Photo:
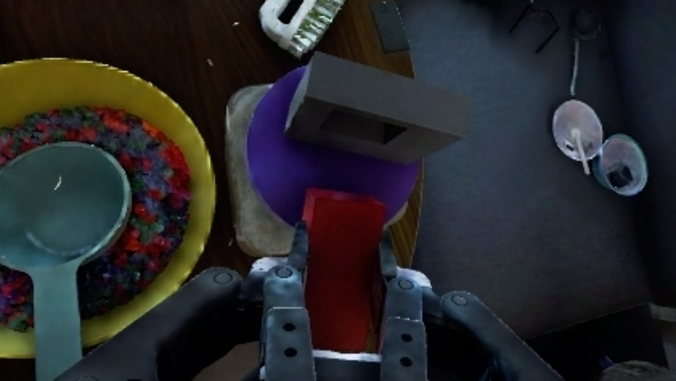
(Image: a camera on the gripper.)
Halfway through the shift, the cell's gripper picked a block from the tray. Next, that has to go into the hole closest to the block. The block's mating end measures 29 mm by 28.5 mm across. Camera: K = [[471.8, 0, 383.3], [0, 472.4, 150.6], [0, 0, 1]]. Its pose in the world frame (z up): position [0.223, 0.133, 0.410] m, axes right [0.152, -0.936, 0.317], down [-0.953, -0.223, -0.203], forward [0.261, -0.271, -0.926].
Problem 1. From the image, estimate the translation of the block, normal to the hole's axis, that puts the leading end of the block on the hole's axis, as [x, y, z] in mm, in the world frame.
[0.0, -1.7, 0.3]
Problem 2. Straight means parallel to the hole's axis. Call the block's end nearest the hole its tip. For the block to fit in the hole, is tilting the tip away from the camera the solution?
Yes
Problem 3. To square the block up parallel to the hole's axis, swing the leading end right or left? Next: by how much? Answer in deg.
1 degree right
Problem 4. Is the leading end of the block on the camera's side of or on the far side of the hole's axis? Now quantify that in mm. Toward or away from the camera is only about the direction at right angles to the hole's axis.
Unclear from this view: probably between 2.0 mm to the camera's side and 9.0 mm to the far side. I'd look again from closer, or from another side.
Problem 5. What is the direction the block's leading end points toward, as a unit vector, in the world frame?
[0.96, 0.08, 0.27]
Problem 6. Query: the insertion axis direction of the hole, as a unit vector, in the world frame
[1.00, 0.00, 0.00]
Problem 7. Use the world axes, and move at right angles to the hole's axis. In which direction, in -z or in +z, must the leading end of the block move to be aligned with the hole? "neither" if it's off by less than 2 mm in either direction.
neither
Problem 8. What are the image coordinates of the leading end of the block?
(345, 196)
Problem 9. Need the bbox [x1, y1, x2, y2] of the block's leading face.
[306, 187, 387, 205]
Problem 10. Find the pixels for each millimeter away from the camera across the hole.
0.7
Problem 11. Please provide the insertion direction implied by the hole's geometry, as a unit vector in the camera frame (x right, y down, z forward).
[0.15, -0.95, 0.26]
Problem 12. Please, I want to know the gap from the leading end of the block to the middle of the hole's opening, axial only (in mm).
30.4
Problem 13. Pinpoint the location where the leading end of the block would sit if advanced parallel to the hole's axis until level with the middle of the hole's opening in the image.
(357, 127)
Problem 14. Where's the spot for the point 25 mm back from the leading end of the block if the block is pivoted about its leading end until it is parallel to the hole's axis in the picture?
(334, 256)
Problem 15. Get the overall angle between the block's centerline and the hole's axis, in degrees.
16
